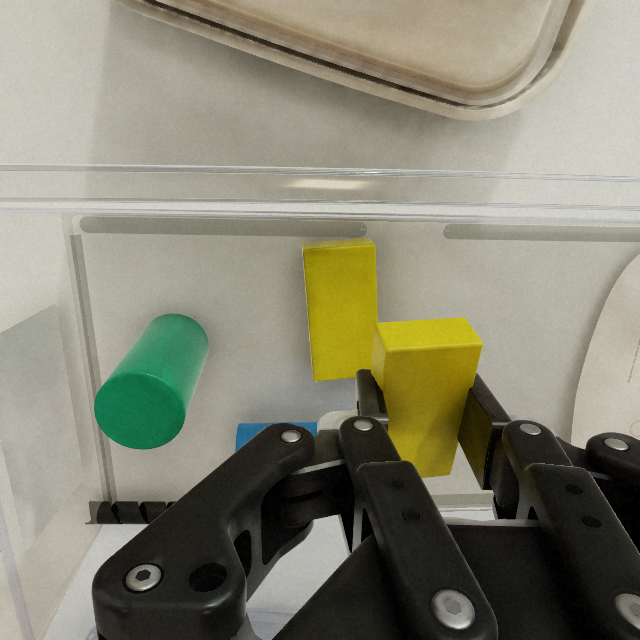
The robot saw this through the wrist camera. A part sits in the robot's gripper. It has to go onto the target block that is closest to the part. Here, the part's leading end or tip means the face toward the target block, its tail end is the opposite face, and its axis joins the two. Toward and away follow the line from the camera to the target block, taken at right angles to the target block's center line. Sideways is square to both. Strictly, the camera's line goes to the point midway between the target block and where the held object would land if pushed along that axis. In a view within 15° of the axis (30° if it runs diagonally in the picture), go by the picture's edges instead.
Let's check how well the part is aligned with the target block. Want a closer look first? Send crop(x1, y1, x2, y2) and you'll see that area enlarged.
crop(220, 170, 550, 500)
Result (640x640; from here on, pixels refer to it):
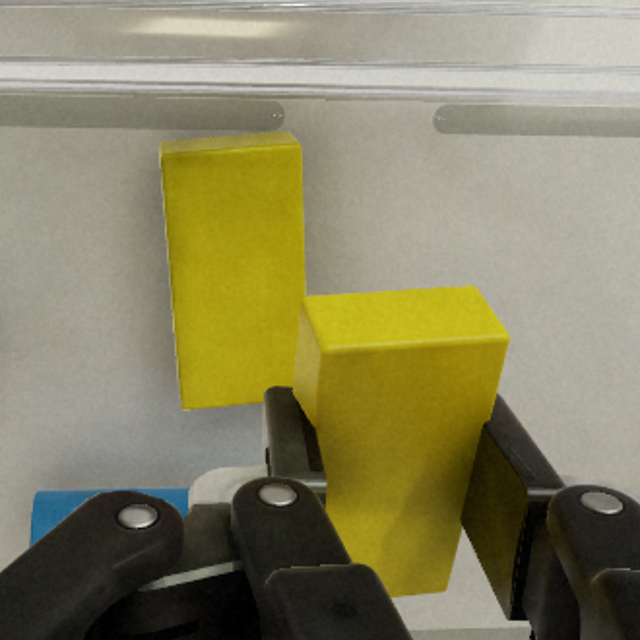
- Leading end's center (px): [367, 426]
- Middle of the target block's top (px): [239, 284]
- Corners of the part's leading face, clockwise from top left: [299, 293], [476, 282], [422, 533], [276, 547]
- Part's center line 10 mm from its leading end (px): [384, 466]
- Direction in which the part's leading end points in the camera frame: [-0.13, -0.55, 0.82]
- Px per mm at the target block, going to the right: 4.6
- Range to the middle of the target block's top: 20.5 cm
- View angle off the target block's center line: 21°
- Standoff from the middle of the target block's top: 44.5 mm
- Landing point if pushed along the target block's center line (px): [318, 331]
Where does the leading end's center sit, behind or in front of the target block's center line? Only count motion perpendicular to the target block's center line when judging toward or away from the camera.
Behind
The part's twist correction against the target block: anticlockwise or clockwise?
The twist correction is anticlockwise.
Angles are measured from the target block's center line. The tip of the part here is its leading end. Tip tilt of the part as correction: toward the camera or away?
As correction, the tip should be tilted 14° away from the camera.
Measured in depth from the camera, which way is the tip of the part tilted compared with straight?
Toward the camera
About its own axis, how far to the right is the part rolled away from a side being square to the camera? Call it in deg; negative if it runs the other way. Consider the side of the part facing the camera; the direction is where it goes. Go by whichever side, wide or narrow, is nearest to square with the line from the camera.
24
